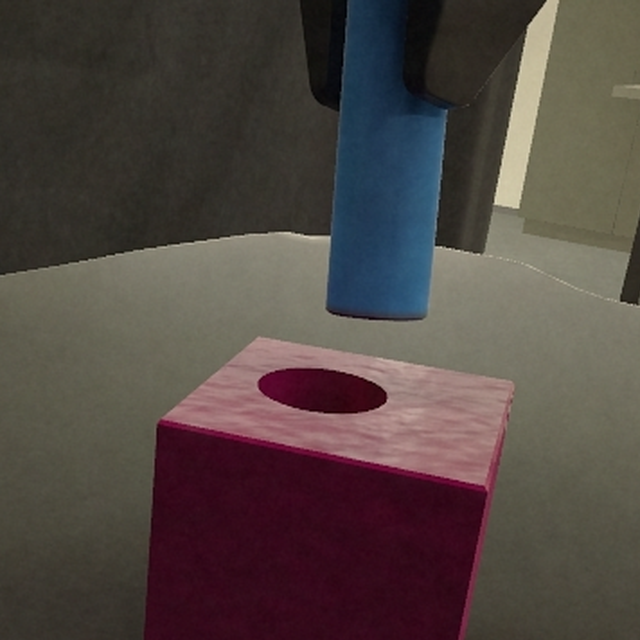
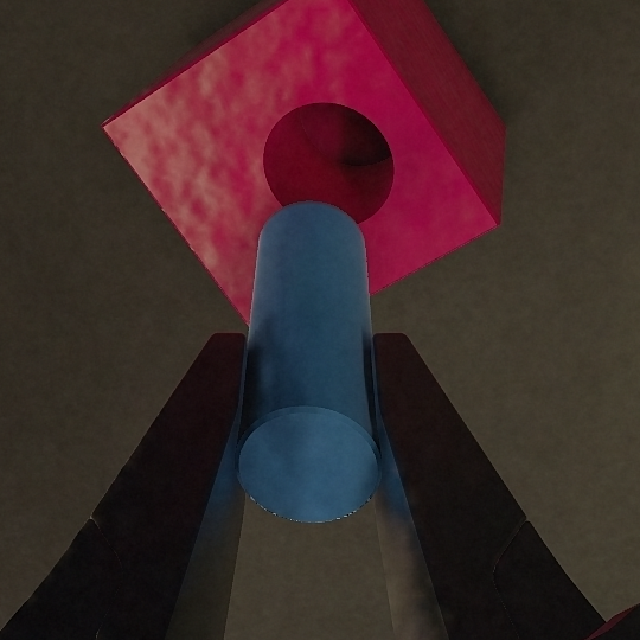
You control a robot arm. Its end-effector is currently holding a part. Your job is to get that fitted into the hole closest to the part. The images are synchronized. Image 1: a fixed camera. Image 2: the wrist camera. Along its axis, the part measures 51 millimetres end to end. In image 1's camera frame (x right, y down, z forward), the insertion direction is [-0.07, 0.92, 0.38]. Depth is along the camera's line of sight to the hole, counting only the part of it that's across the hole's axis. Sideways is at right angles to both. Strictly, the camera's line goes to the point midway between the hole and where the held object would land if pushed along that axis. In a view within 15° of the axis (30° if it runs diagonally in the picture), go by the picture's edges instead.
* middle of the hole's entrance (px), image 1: (322, 389)
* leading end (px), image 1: (376, 316)
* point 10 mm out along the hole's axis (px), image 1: (329, 328)
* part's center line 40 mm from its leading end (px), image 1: (398, 47)
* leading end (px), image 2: (311, 248)
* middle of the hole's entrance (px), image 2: (327, 166)
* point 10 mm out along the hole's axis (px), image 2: (317, 188)
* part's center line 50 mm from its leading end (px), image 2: (306, 463)
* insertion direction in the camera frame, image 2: [0.20, -0.37, 0.91]
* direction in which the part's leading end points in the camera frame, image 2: [0.03, -0.45, 0.89]
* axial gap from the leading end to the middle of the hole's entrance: 11.2 mm
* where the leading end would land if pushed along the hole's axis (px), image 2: (324, 220)
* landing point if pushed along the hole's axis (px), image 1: (367, 382)

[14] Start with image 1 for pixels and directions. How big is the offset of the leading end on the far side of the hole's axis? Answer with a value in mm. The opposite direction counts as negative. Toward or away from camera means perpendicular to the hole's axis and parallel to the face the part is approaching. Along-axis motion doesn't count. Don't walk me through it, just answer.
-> +6.0

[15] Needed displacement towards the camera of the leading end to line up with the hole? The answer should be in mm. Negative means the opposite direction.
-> +6.0

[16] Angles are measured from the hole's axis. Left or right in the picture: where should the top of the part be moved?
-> Right

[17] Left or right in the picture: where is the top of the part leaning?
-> Left

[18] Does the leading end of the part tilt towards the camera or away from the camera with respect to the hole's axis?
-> towards
